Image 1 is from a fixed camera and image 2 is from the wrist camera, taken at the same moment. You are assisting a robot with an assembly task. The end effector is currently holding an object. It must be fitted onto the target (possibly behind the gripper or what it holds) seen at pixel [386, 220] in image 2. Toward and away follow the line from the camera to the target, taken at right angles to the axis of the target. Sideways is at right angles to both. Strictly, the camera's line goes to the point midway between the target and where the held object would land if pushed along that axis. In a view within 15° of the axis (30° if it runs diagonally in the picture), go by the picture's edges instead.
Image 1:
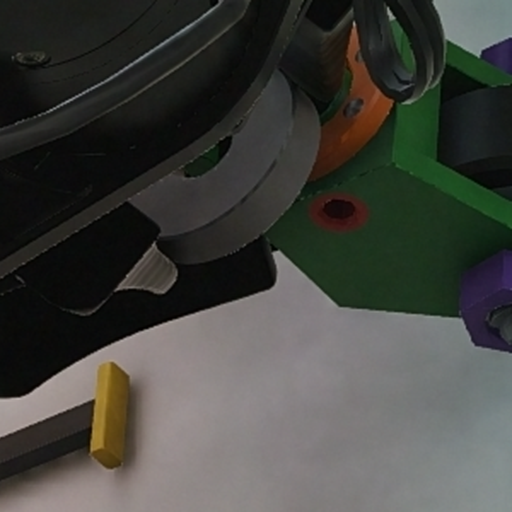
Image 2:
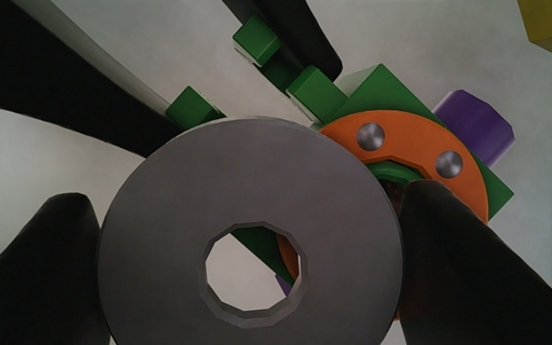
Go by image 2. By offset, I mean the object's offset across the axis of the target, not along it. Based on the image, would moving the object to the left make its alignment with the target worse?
Yes
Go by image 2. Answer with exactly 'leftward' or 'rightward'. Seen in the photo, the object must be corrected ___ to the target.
rightward
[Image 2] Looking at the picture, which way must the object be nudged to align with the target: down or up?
Up
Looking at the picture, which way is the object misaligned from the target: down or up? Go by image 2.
Down
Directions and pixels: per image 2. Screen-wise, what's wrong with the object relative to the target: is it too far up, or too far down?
It's too far down on the screen.
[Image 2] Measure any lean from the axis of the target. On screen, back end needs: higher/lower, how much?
Higher, 2.9°
